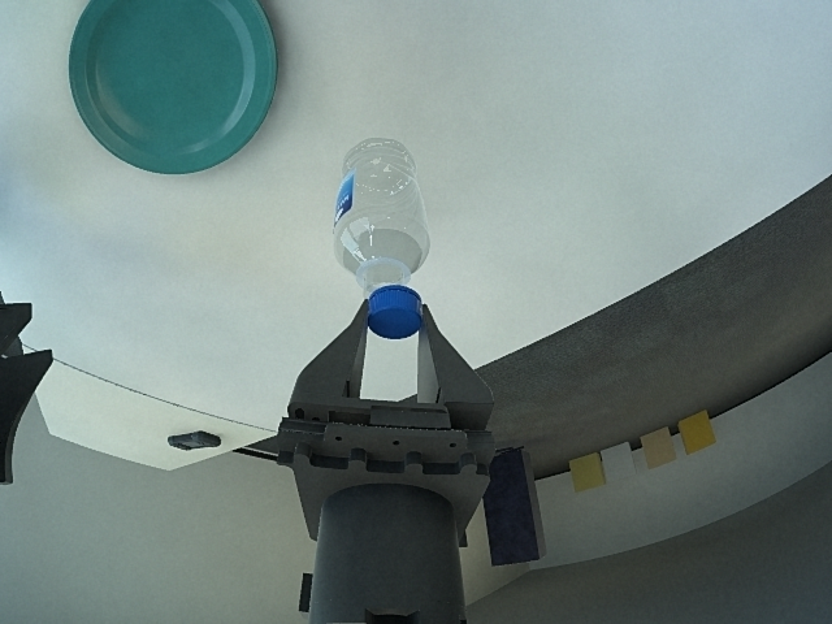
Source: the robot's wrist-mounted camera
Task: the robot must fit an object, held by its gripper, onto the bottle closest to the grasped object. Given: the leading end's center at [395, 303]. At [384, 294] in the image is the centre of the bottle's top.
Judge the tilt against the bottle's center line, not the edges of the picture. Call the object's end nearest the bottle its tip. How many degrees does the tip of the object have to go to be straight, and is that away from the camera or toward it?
4.5°, toward the camera
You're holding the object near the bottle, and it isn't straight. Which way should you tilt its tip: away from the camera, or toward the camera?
toward
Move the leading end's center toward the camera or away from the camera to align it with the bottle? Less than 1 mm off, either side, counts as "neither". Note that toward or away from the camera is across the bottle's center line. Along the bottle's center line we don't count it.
Toward
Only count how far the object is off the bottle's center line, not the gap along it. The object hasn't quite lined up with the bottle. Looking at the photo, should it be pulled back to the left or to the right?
It should be pulled back to the left.
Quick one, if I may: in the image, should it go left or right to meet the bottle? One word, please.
left
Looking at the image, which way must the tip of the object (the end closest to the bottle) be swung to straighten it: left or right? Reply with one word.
left
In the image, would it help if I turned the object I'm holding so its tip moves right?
No
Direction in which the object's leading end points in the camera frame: [-0.03, -0.78, 0.63]
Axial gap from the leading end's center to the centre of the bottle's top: 4 mm
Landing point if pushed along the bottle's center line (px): [394, 296]
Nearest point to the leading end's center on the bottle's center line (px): [384, 300]
